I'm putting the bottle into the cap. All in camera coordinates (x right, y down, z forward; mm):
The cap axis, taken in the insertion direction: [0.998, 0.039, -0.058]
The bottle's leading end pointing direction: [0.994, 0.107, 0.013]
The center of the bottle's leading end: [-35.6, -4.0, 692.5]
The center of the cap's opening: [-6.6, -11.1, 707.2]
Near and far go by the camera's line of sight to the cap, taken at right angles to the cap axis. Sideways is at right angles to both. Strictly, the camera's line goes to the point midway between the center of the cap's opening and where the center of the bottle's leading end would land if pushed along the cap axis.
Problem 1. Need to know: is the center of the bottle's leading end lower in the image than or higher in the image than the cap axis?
Lower

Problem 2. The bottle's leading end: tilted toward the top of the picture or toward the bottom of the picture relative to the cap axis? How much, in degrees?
Down, 4°

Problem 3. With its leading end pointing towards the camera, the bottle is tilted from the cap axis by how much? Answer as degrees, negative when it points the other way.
-4

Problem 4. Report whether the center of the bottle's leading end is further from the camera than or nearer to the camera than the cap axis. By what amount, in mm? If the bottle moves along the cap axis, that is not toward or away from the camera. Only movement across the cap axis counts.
Nearer, 16.4 mm
